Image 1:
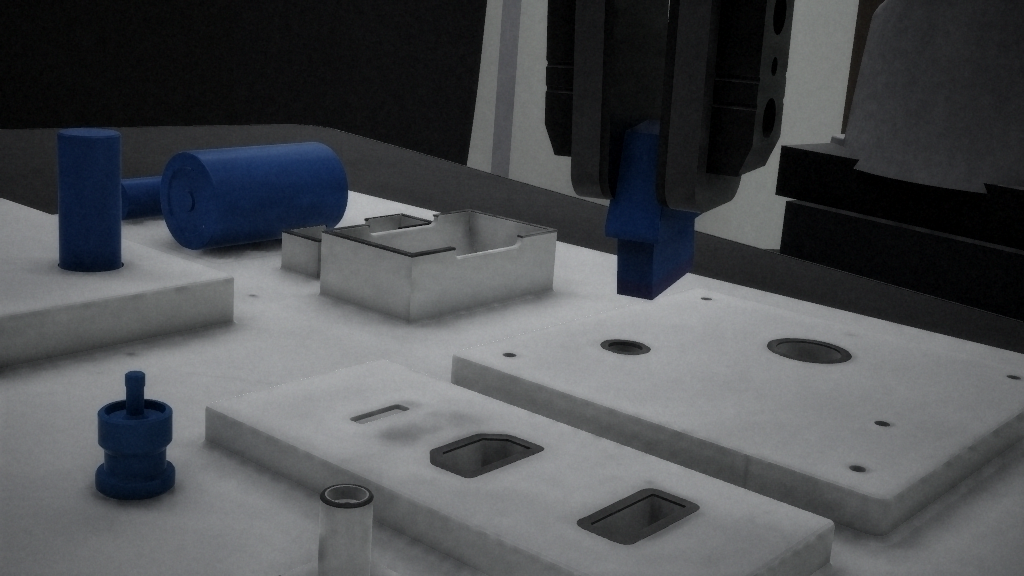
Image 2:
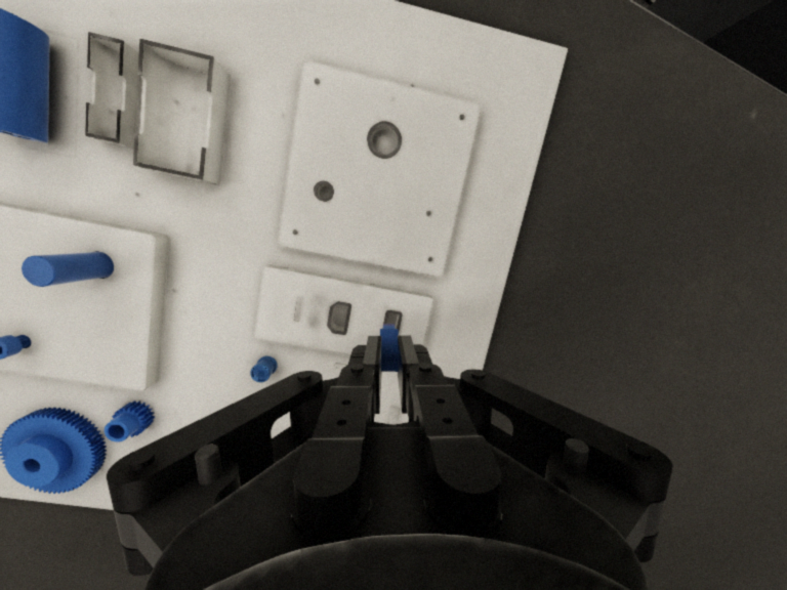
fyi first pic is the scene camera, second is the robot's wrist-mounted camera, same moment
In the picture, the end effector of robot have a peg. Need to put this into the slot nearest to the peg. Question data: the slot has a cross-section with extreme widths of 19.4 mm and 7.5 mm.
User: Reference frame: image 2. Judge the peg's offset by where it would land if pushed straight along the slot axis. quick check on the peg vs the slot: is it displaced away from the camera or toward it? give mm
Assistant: toward the camera, 6 mm
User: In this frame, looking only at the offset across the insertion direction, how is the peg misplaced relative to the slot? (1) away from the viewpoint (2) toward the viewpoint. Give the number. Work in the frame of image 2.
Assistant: 2
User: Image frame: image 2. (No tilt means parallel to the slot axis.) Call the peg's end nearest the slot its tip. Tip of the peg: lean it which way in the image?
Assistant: Left
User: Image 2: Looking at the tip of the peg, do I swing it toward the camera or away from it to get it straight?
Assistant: Away
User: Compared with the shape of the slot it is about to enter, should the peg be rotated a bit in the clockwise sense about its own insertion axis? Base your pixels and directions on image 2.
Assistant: Yes
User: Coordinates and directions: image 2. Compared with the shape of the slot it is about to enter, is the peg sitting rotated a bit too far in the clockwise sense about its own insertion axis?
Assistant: No
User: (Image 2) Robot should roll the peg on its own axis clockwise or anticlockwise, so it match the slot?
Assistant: clockwise
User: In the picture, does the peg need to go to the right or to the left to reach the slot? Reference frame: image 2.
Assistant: It needs to go to the right.
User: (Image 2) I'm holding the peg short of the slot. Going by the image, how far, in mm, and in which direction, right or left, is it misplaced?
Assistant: 3 mm, left
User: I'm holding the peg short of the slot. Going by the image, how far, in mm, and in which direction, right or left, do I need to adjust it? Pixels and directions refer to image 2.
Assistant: 3 mm, right
